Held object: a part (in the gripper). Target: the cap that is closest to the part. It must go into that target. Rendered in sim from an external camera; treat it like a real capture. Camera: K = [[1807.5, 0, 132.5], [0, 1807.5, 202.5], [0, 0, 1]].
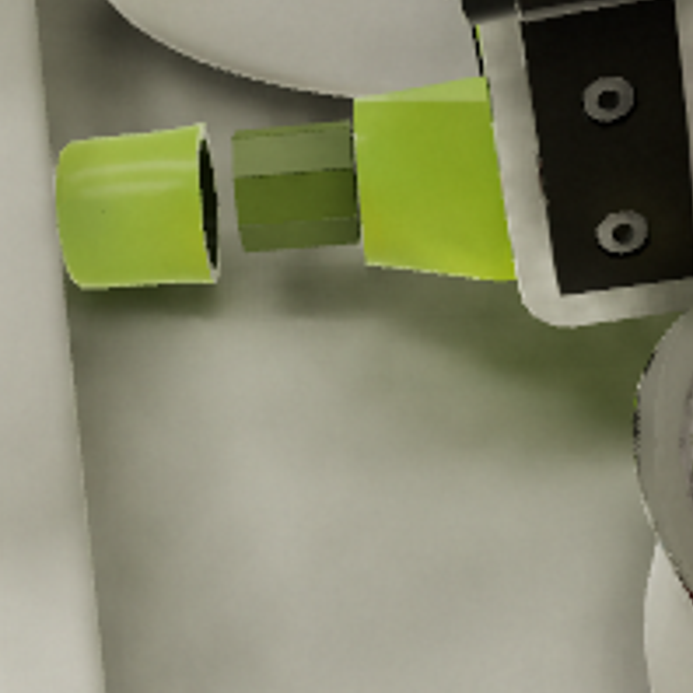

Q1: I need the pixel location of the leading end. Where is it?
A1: [239, 191]
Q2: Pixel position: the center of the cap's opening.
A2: [208, 203]
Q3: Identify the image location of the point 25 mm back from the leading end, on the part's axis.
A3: [454, 173]
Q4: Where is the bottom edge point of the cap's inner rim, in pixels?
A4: [214, 270]
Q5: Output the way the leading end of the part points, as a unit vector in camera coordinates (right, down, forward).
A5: [-0.98, 0.08, 0.16]
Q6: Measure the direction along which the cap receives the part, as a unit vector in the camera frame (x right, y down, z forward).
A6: [-0.98, 0.09, 0.16]
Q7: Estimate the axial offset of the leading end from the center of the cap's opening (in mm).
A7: 4 mm
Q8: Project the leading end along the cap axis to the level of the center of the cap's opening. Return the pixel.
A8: [203, 194]
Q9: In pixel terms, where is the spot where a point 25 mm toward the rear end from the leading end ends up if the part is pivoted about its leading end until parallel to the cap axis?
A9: [453, 172]
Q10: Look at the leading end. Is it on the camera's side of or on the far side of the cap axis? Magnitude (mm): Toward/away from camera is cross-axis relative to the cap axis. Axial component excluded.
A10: Hard to tell from this view: somewhere between 7 mm to the camera's side and 8 mm to the far side. I'd look again from closer, or from another side.
